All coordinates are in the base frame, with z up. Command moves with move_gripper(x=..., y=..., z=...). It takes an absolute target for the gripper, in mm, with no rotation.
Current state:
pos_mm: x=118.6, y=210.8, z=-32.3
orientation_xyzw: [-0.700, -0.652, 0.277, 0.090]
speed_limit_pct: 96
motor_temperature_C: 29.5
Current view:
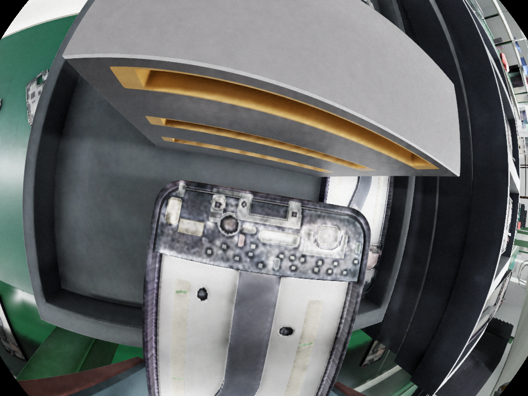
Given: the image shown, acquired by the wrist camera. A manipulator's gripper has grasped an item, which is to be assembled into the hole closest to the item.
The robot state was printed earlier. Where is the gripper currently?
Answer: x=118.6, y=210.8, z=-32.3
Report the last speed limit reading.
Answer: 96%
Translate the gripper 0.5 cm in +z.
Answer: move_gripper(x=118.6, y=210.8, z=-27.3)
